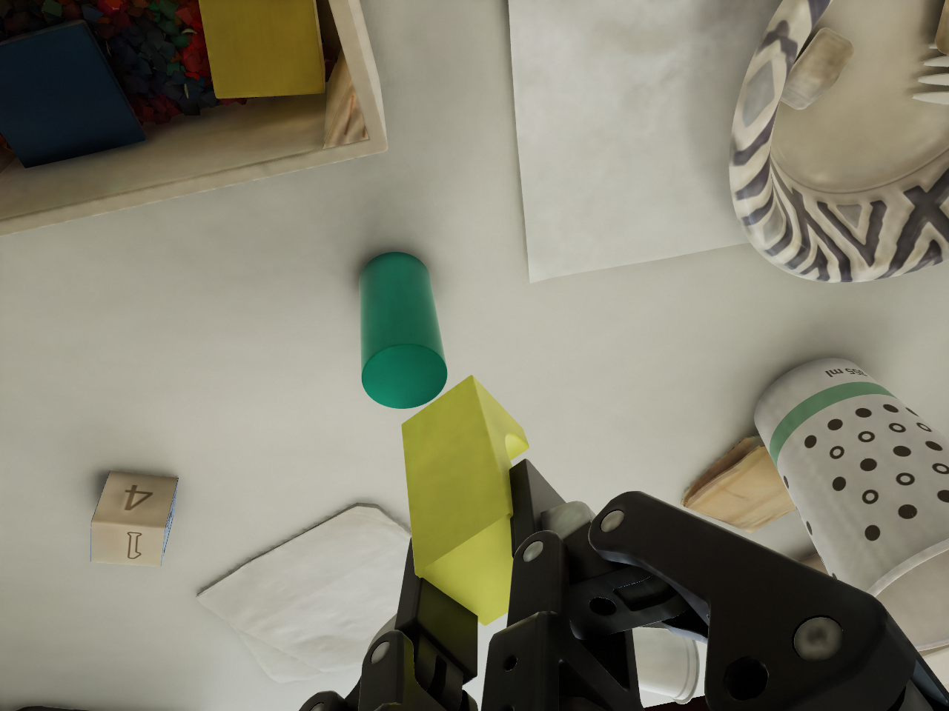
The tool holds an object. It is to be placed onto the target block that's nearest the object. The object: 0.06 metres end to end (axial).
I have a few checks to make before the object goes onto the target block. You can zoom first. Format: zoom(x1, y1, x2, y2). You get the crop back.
zoom(250, 340, 620, 710)
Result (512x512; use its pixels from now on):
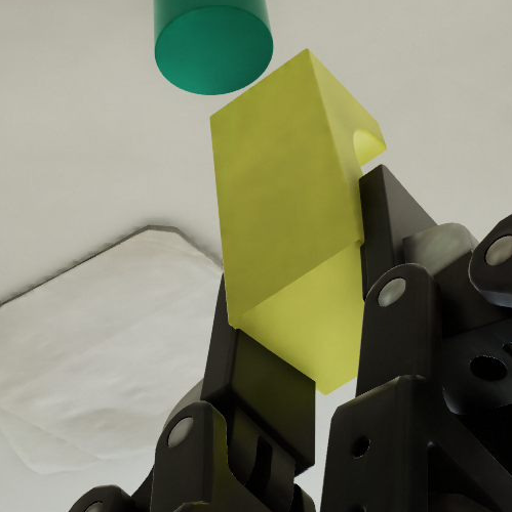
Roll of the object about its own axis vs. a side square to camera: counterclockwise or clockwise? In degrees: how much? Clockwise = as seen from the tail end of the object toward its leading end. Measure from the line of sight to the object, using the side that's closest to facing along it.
counterclockwise, 27 degrees
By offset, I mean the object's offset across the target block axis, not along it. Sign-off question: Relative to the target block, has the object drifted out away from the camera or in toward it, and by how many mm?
Out away from the camera, 10 mm
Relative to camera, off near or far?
Far
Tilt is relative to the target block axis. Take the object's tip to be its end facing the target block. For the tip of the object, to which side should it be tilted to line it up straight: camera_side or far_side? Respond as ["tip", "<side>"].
["tip", "camera_side"]
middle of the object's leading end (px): (295, 120)
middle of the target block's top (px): (214, 52)
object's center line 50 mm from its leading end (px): (330, 279)
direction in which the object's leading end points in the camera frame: [-0.15, -0.51, 0.85]
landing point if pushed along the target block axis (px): (286, 74)
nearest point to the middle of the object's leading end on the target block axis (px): (219, 99)
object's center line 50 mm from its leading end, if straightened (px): (329, 301)
